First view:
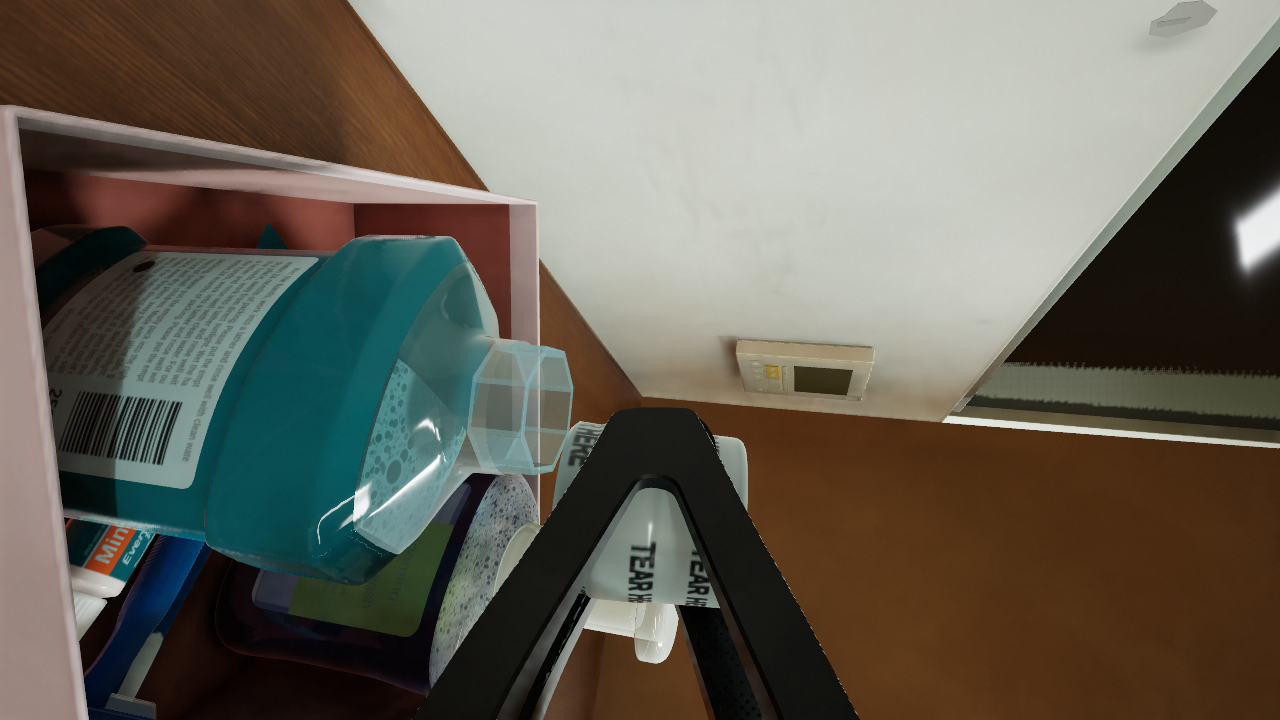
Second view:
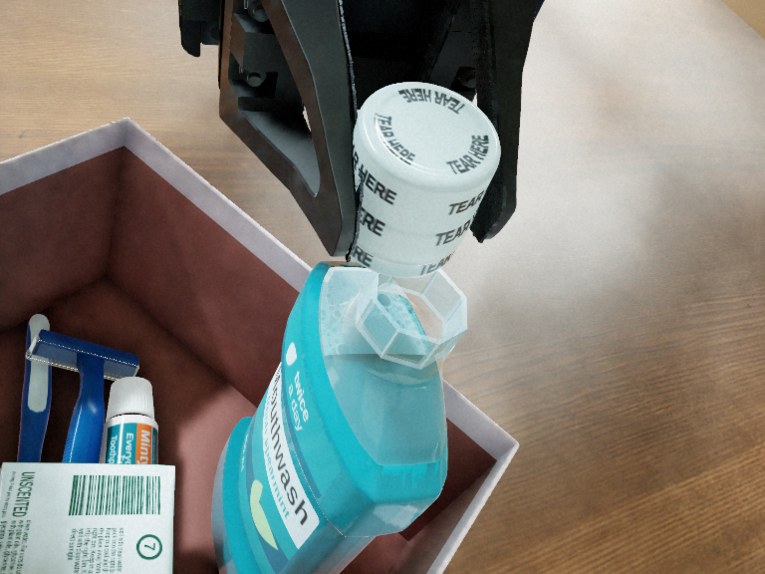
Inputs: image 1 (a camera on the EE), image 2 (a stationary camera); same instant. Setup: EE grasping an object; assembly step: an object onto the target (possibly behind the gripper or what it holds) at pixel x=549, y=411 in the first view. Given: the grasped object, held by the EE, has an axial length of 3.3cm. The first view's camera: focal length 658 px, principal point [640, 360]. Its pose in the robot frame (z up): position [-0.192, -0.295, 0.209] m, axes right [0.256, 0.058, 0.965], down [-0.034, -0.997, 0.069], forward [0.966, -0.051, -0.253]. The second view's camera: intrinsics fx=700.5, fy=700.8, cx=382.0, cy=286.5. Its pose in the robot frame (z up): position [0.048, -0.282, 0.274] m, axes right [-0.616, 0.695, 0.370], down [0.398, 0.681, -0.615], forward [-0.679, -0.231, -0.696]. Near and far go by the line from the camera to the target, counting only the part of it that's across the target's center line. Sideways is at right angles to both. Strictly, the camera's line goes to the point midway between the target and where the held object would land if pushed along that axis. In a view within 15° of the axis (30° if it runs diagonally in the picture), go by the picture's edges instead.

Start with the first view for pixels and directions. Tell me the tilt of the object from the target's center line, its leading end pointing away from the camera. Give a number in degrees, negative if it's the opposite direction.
-11
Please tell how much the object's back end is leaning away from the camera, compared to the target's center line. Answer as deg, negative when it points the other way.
+11
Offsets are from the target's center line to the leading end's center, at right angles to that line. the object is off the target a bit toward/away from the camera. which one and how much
toward, 1.3 mm
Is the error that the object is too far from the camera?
No
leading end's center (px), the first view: [565, 503]
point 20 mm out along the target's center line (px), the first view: [647, 420]
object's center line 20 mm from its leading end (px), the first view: [670, 514]
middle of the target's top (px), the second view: [420, 297]
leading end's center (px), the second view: [394, 226]
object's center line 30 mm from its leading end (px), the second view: [428, 138]
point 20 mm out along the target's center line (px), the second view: [457, 242]
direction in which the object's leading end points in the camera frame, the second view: [-0.23, 0.54, 0.81]
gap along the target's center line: 6.3 mm
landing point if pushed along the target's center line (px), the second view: [384, 244]
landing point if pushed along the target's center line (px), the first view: [535, 499]
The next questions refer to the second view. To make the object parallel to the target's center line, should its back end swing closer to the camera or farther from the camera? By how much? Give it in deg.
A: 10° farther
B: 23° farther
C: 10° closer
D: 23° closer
A
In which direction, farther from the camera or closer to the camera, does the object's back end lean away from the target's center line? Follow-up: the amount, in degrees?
closer, 10°
